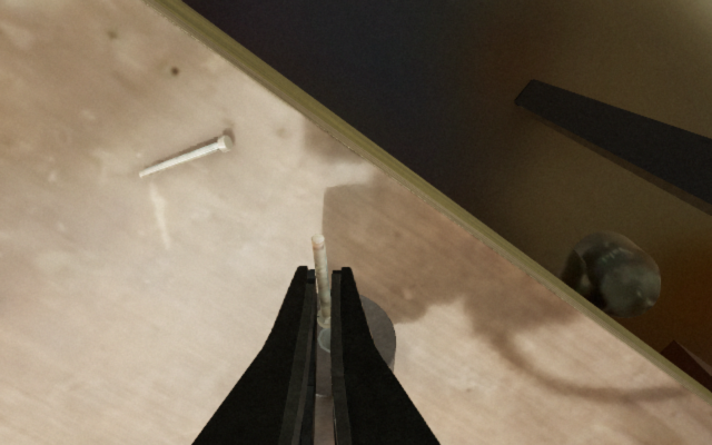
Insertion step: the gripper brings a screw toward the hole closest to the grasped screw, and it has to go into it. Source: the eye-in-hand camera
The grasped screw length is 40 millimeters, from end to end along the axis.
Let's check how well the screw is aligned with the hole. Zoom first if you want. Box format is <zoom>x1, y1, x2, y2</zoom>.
<zoom>230, 245, 430, 445</zoom>
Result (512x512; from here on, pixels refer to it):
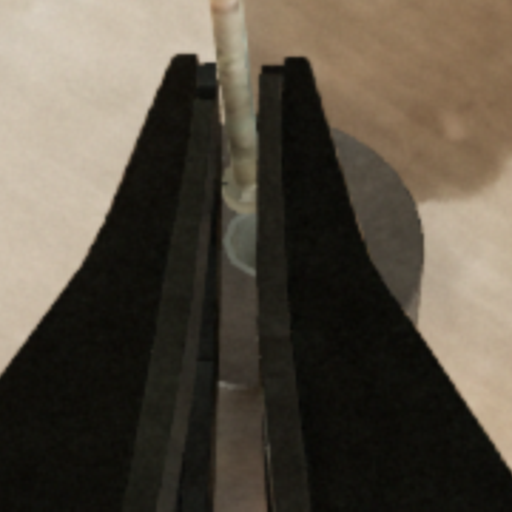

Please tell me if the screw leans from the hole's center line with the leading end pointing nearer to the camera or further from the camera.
Further

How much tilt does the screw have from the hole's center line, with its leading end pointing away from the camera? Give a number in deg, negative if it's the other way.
2

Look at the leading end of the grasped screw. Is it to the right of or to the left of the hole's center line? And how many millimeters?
1.9 mm left

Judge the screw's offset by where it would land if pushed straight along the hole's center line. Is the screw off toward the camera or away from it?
toward

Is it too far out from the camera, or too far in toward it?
Too far in toward the camera, 6.2 mm.
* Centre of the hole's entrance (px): [266, 240]
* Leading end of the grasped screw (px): [249, 193]
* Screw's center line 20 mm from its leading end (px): [237, 99]
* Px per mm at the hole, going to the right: 7.2
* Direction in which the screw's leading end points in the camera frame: [0.03, 0.67, 0.74]
